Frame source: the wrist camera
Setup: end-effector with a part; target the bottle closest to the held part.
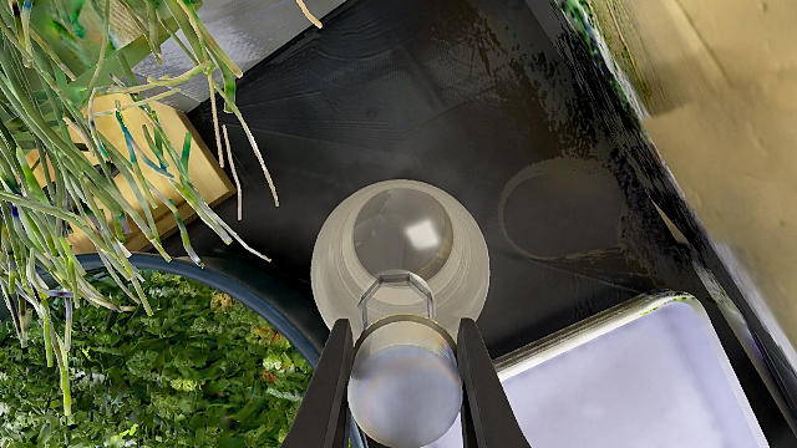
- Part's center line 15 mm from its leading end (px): [404, 392]
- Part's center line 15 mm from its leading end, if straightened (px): [405, 388]
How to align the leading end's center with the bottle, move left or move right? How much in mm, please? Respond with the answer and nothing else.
Left, 3.3 mm
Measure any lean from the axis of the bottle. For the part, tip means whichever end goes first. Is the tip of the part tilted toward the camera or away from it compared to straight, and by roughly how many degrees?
Toward the camera, 4°
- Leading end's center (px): [405, 366]
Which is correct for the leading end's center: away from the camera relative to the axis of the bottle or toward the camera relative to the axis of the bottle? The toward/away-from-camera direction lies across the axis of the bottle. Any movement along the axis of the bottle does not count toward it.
Away
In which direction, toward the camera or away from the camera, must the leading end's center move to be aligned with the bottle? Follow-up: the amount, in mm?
Toward, 11.2 mm
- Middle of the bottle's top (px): [396, 319]
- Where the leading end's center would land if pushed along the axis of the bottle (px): [405, 355]
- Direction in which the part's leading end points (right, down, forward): [0.02, -0.13, 0.99]
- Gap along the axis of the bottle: 9.0 mm
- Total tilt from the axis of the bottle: 4°
